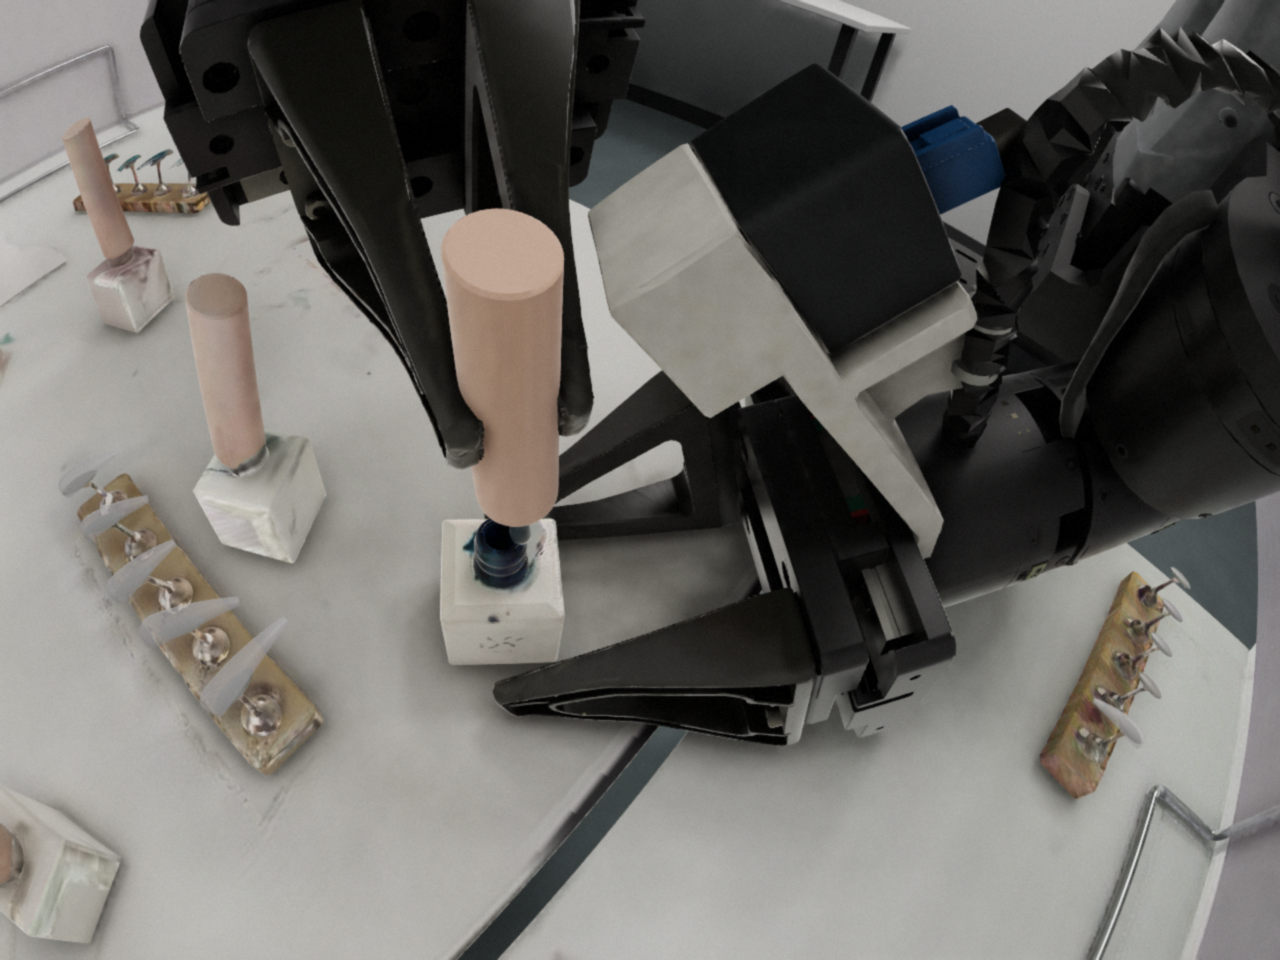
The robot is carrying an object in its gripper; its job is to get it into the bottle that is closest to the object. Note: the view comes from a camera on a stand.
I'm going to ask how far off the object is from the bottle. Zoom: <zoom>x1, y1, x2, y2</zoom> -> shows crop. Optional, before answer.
<zoom>420, 400, 600, 580</zoom>
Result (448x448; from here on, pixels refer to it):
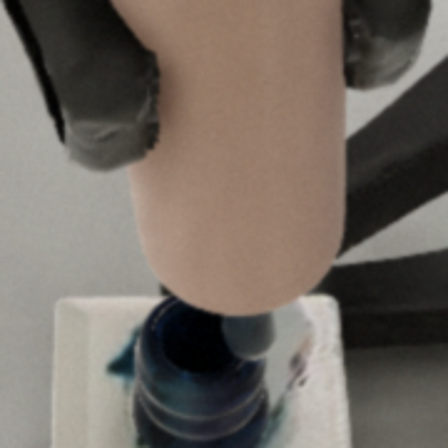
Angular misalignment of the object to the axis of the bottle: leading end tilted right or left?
right
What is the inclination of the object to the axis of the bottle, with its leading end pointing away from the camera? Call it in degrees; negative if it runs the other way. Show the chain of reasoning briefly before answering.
If it were straight, the object would be seen about 34° from end-on
It's seen about 21° from end-on
Its top leans 34 - 21 = 13° toward the camera, so its leading end points away from the camera
Answer: 13
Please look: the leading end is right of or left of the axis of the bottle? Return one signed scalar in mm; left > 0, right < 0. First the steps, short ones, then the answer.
Leading end at (251, 341), bottle at (201, 335)
Gap along the axis ≈ 3.3 mm
Pushed straight in, it lands at (250, 361)
Its miss has a component of 50.2 px right
Scale that way ≈ 10.93 px/mm
Offset = 50.2 / 10.93 = 4.6 mm
Answer: -4.6
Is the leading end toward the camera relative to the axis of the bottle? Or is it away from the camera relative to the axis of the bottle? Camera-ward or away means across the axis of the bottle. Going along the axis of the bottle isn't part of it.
toward
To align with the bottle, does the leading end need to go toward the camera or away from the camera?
away
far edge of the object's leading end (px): (251, 318)
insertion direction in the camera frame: [-0.18, 0.63, 0.76]
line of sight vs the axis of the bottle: 34°
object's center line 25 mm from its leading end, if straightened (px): (262, 160)
